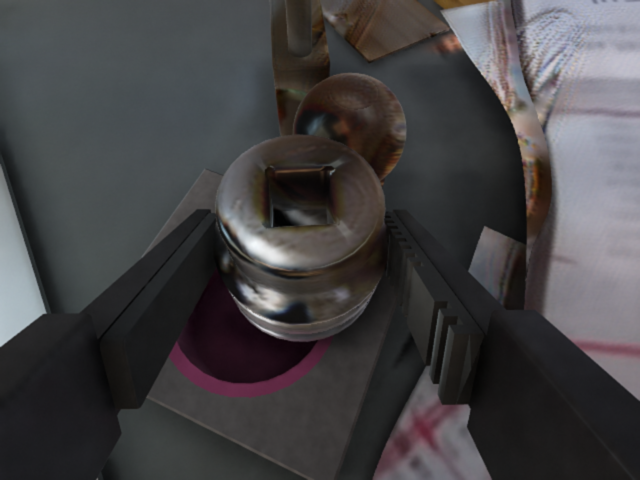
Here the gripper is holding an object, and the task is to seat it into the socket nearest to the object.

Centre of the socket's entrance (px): (250, 299)
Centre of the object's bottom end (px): (302, 268)
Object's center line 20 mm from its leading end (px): (302, 237)
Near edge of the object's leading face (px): (323, 339)
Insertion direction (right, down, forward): [-0.02, 0.45, 0.89]
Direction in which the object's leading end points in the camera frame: [-0.03, 0.46, 0.89]
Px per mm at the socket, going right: 3.6
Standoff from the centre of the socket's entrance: 0.7 mm
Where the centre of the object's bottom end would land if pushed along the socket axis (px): (302, 269)
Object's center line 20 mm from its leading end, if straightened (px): (301, 237)
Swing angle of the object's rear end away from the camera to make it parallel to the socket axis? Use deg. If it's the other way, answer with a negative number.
0
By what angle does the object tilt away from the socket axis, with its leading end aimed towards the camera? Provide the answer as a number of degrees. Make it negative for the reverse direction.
0
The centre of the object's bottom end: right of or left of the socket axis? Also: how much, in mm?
16.7 mm right
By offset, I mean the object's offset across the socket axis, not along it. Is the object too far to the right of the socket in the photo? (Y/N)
Y
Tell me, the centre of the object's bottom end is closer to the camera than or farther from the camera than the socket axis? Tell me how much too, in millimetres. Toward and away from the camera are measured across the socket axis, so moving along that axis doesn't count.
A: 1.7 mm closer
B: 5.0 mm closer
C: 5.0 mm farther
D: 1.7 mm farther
C
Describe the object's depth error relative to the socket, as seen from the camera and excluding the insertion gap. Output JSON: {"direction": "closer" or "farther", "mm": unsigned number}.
{"direction": "farther", "mm": 5.0}
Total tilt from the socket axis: 1°
